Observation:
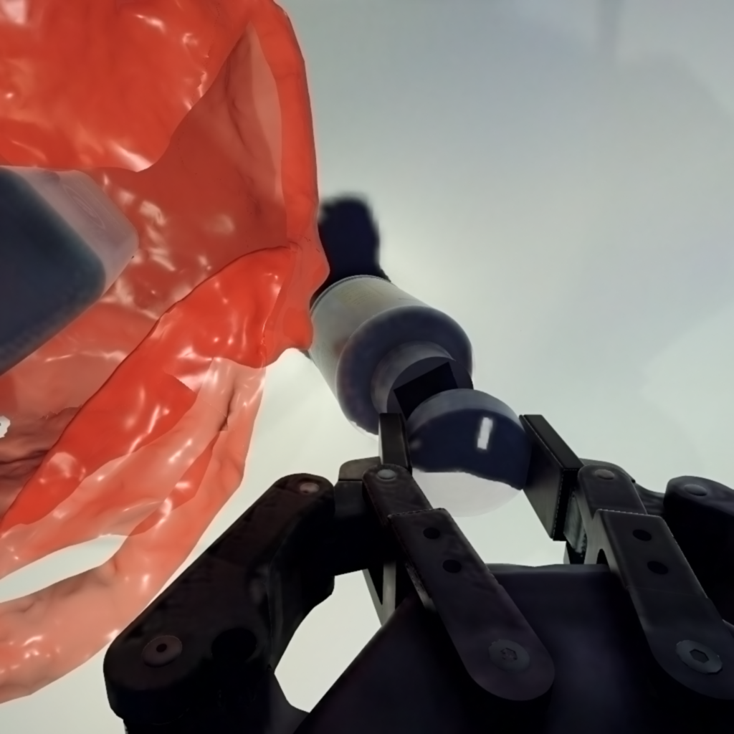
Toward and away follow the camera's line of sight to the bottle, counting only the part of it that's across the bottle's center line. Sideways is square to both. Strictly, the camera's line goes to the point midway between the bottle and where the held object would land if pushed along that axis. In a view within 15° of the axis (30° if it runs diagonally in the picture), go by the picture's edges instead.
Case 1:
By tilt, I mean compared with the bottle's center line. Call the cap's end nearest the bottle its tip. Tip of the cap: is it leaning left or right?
Right.
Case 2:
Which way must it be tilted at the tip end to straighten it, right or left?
left
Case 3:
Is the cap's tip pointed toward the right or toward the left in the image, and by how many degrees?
Toward the right, 16°
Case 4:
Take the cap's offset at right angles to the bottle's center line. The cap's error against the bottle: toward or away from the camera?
Away
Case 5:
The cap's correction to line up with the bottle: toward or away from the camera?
Toward
